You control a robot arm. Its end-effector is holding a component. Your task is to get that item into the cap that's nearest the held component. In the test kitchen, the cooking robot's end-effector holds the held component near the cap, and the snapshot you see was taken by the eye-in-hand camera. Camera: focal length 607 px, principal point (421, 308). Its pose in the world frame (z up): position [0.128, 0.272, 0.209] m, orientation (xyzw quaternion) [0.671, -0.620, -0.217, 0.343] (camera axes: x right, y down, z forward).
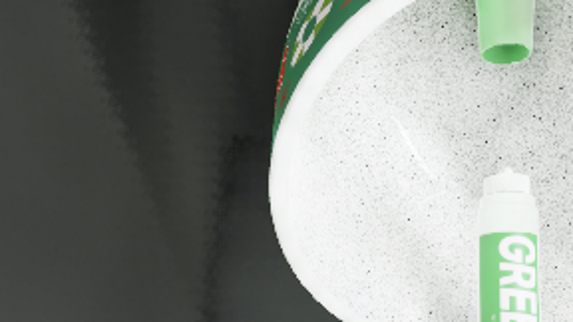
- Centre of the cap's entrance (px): (505, 54)
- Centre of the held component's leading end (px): (506, 167)
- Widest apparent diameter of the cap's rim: 48 px
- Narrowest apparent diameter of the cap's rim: 19 px
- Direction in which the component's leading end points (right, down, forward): [0.00, -1.00, 0.08]
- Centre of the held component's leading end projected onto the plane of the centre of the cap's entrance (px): (505, 47)
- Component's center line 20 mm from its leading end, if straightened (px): (506, 235)
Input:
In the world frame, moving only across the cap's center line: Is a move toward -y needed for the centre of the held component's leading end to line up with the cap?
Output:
Yes
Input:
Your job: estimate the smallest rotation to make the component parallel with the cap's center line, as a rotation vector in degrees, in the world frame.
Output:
[1, -5, 1]
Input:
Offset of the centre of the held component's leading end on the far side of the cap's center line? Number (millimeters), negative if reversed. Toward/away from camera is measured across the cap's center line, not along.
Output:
-5
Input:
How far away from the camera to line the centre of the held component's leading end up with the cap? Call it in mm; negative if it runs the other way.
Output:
+5
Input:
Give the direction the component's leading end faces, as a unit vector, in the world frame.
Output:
[0.62, -0.02, -0.78]
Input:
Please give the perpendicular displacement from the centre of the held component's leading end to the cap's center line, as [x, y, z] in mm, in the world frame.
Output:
[-3.3, -1.5, -3.1]
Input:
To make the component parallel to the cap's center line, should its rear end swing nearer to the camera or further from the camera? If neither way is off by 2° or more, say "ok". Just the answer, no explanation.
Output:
Further
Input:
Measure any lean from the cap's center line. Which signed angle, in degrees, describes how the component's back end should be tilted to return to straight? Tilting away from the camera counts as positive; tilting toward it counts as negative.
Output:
+5°
